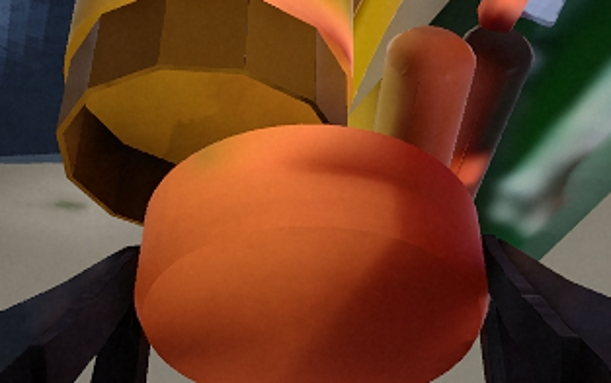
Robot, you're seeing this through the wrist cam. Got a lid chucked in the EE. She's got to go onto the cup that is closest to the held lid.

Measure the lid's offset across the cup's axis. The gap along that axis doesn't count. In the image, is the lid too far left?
No

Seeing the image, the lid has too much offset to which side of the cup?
The right

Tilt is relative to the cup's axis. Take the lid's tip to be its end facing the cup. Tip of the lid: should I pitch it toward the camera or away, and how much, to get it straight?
Toward, 5°

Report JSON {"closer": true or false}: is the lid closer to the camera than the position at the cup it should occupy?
{"closer": false}

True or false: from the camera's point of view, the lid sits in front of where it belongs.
False

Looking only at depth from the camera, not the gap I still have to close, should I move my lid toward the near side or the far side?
Toward the near side.
